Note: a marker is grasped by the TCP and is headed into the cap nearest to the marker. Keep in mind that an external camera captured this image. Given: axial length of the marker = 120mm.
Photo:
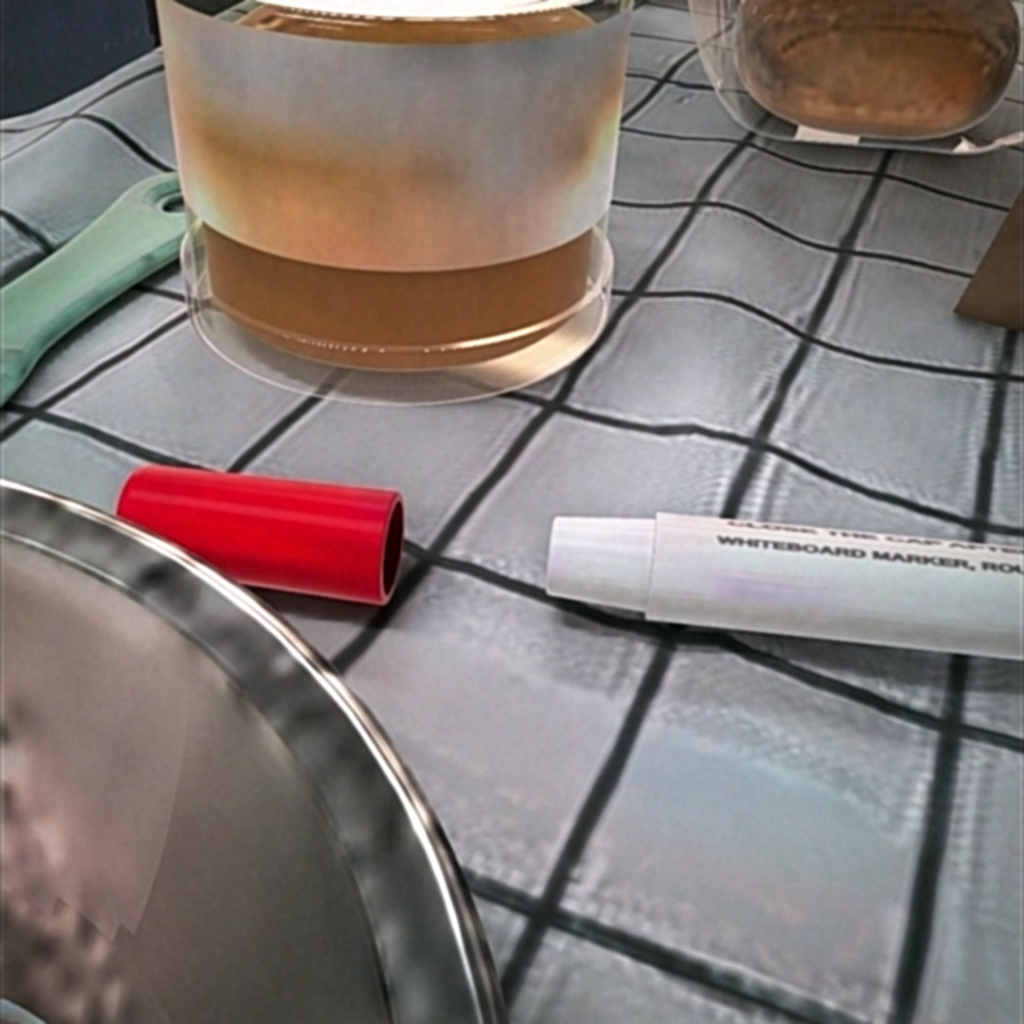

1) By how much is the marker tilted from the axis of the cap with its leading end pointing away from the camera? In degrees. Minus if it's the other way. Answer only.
+2
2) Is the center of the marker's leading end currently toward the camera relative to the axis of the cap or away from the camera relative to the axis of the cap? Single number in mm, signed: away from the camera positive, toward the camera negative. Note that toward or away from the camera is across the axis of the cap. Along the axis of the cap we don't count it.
+2.1
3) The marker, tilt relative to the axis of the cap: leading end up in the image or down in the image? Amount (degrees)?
down, 1°
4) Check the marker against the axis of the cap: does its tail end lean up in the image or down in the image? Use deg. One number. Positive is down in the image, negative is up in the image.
-1
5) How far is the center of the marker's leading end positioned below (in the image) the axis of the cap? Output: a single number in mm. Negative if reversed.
-1.8
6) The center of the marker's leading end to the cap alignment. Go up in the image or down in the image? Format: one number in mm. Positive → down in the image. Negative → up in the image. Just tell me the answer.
+1.8
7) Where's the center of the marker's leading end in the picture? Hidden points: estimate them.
(550,555)
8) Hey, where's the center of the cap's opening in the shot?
(393,548)
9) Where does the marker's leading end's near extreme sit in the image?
(547,554)
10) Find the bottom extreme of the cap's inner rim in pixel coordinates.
(386,595)
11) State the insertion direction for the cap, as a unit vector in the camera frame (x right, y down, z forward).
[-0.99, -0.12, 0.07]
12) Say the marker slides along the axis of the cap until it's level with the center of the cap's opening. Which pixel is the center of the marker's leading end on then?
(397,535)
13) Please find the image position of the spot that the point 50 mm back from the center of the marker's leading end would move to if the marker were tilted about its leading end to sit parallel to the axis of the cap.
(912,601)
